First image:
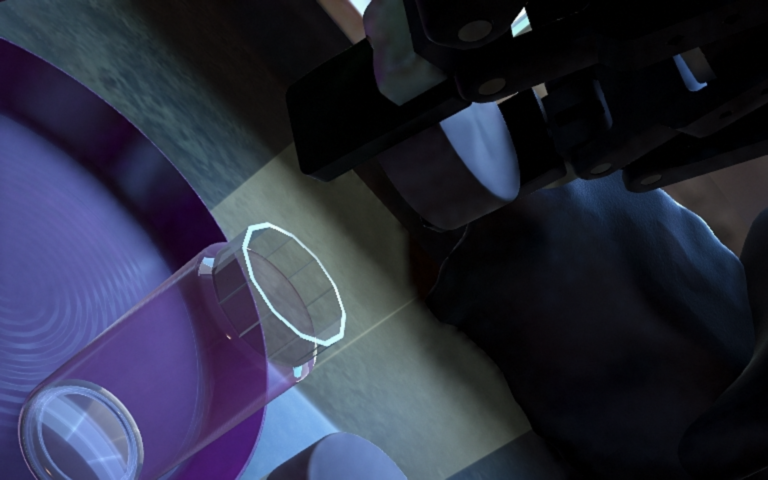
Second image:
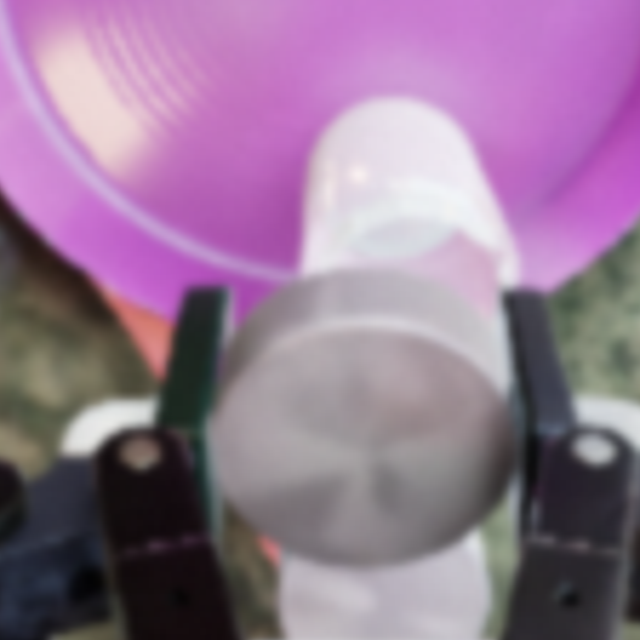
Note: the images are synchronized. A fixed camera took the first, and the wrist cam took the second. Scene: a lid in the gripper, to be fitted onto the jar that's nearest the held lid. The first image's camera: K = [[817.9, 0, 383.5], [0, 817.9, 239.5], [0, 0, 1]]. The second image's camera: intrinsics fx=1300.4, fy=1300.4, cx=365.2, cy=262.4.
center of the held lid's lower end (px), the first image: [414, 143]
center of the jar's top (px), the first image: [296, 282]
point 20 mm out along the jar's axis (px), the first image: [354, 239]
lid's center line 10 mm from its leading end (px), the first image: [451, 122]
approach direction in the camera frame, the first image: [-0.75, 0.55, 0.36]
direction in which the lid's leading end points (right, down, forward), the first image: [-0.80, 0.40, 0.46]
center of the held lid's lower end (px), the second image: [364, 391]
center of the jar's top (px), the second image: [414, 305]
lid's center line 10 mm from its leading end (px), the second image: [364, 432]
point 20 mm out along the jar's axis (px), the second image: [421, 346]
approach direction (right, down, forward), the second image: [-0.03, -0.32, 0.95]
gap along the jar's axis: 48.4 mm
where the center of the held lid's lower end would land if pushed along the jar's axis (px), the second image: [357, 282]
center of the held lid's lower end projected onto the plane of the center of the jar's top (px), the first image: [264, 260]
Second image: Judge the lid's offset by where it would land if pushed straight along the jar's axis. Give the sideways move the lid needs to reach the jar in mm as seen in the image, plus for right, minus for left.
+9.8 mm
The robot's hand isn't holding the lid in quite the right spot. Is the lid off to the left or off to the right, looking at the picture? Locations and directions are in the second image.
It's off to the left.
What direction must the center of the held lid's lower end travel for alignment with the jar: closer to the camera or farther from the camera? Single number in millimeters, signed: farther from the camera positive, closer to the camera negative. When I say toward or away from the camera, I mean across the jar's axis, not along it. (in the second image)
5.8
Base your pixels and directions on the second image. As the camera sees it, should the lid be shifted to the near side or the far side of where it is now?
the far side
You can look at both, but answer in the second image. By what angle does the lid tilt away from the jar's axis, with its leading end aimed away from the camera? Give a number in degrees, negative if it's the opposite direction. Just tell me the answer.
-11
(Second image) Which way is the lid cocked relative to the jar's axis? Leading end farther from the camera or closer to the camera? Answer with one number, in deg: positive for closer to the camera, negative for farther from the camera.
11
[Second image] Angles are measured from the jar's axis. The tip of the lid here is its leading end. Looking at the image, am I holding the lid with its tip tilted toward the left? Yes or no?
No
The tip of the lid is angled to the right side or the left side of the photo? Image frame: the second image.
It is angled to the right side.
